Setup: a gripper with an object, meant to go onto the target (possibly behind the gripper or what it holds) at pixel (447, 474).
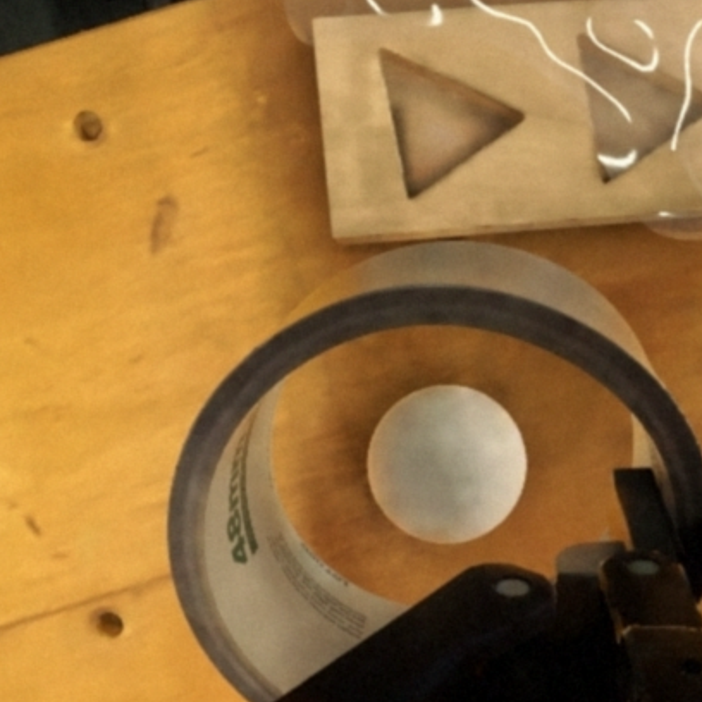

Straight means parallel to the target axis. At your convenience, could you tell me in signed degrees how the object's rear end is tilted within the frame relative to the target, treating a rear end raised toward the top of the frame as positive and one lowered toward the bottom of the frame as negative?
-13.9°

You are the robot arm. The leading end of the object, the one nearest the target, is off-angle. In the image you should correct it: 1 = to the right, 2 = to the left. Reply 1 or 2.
2

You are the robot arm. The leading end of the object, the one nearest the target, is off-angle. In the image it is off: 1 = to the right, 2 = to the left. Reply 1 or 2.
1

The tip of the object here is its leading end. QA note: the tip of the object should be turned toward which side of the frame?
Left

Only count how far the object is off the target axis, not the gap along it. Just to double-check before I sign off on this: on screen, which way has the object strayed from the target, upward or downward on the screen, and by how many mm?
Upward, 7.5 mm
